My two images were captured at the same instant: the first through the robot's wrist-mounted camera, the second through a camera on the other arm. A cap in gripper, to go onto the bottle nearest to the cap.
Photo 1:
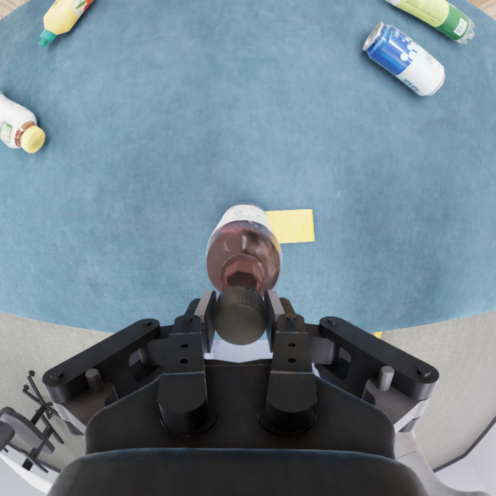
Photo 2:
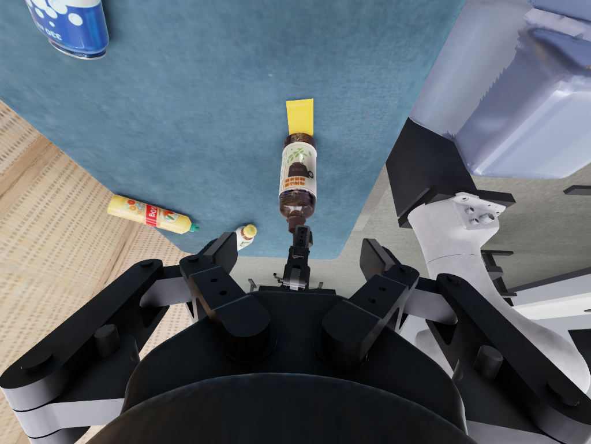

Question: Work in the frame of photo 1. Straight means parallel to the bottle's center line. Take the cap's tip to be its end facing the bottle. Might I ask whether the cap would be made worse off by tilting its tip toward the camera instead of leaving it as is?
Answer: Yes
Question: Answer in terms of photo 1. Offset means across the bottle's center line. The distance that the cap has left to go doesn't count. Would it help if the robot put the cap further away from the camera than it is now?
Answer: No
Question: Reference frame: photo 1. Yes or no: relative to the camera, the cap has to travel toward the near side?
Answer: Yes
